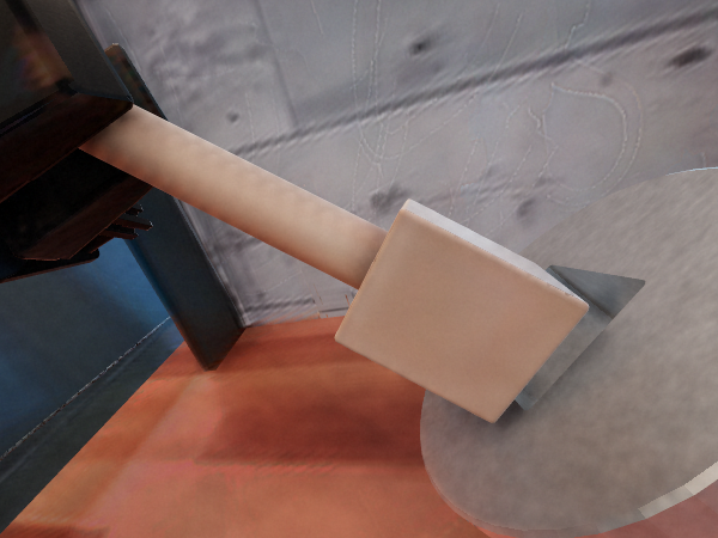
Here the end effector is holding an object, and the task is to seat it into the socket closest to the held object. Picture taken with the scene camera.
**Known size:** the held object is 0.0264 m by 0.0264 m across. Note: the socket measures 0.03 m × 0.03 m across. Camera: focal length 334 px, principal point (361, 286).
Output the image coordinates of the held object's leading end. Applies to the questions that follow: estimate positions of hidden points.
(518, 336)
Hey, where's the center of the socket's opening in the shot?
(540, 325)
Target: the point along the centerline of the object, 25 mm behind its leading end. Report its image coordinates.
(408, 279)
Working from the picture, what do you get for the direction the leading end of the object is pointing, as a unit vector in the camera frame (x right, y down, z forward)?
[0.89, 0.46, -0.01]
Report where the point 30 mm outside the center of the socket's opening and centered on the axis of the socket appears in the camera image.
(433, 240)
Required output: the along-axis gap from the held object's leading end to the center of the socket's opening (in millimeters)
5.0
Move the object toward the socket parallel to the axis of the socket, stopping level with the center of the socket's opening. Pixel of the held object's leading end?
(537, 351)
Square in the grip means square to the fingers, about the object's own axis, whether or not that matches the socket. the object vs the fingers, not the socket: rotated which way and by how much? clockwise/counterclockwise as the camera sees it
clockwise, 18°
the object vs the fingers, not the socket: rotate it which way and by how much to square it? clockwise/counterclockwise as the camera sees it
counterclockwise, 18°
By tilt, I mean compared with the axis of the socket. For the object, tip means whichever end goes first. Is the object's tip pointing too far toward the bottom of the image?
No
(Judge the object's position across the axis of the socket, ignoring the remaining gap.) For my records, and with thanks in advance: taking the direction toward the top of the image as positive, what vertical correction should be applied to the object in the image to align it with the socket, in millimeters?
+4.5 mm
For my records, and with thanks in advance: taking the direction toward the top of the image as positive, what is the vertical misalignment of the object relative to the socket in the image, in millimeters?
-4.5 mm
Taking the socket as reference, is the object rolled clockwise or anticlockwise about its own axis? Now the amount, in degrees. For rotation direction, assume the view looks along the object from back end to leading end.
13° clockwise
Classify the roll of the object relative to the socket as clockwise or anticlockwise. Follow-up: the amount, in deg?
13° clockwise
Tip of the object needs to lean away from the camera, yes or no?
Yes
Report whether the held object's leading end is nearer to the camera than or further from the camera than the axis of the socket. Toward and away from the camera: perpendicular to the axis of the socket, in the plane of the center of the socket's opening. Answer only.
Nearer
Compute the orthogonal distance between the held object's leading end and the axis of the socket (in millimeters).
7.2
